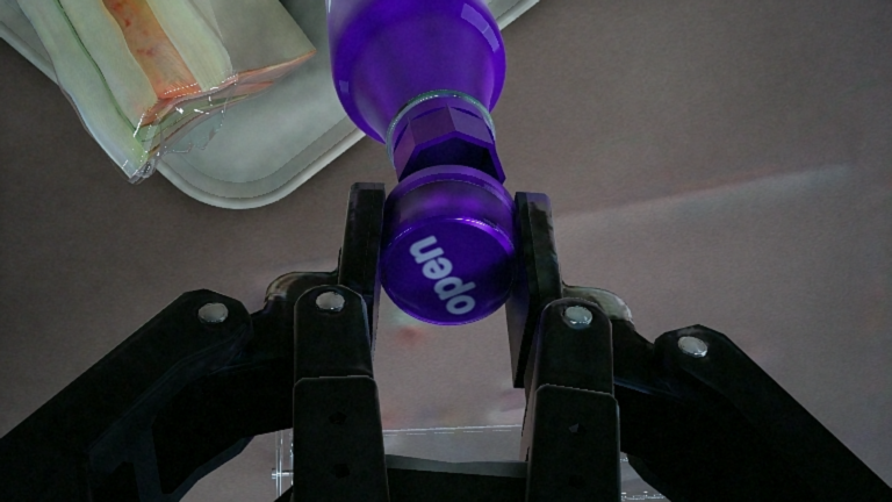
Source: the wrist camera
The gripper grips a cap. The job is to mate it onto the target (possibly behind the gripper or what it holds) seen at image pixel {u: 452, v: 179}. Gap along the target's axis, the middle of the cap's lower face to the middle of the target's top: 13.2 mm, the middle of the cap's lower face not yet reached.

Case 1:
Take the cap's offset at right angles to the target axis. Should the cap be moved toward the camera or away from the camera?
toward the camera

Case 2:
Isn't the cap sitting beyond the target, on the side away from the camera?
Yes

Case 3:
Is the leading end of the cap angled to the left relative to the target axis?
No
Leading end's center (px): [449, 225]
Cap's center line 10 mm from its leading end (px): [449, 252]
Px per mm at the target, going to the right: 4.5
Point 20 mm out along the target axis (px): [467, 229]
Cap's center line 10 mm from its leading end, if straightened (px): [456, 252]
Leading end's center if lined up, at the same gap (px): [462, 211]
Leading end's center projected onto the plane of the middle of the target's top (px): [441, 192]
